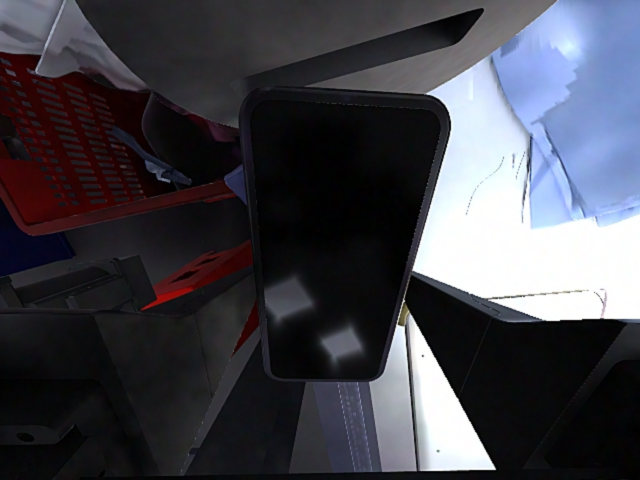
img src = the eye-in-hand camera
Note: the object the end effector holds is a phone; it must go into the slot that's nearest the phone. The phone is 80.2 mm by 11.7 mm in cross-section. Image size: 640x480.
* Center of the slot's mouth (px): (344, 62)
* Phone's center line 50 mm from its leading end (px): (336, 221)
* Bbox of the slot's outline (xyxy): [226, 4, 489, 102]
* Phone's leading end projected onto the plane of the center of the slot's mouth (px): (344, 64)
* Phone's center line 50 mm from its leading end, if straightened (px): (365, 224)
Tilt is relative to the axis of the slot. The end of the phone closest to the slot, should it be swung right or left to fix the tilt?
It should be swung left.
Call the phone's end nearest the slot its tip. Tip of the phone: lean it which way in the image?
Left
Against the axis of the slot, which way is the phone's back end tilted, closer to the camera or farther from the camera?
Farther
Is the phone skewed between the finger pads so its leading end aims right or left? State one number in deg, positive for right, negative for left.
0
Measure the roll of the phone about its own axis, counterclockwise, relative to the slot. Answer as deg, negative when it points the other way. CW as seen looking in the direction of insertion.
-6
